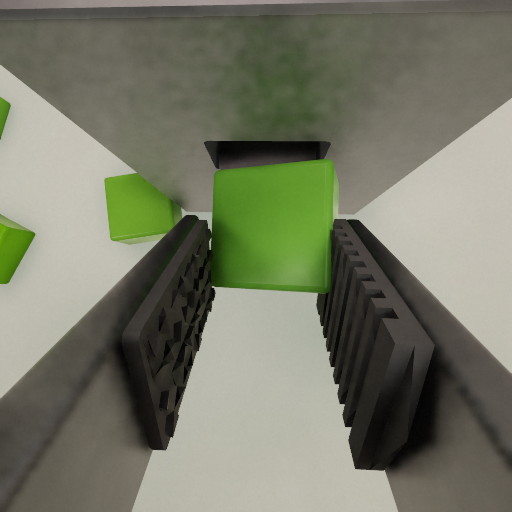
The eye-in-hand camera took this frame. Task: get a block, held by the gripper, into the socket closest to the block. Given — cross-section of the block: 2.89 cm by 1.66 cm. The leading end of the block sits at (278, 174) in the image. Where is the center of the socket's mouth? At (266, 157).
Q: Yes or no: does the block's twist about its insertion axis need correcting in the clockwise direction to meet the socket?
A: Yes
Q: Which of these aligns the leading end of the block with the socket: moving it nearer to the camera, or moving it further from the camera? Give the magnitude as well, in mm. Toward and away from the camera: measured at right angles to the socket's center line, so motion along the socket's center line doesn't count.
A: Further, 0.6 mm
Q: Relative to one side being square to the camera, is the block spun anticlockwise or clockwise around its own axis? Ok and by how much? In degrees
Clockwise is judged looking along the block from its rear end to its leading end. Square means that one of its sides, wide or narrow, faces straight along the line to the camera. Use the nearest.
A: Anticlockwise, 16.6 degrees
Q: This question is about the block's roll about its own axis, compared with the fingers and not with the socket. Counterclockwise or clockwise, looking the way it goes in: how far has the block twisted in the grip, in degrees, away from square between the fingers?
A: counterclockwise, 18.6 degrees
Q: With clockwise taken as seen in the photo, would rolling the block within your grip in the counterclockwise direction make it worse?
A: Yes
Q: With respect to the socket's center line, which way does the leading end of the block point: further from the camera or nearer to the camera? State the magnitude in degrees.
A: Nearer, 1.4 degrees
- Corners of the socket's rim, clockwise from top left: (202, 140), (332, 141), (318, 170), (216, 169)
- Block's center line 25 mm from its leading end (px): (275, 273)
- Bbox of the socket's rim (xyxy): [202, 140, 332, 170]
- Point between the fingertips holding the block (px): (269, 263)
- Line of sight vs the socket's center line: 66.3 degrees
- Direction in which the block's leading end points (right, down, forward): [0.03, -1.00, 0.05]
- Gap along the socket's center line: 4.9 mm
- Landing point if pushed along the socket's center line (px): (278, 156)
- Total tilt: 1.5 degrees
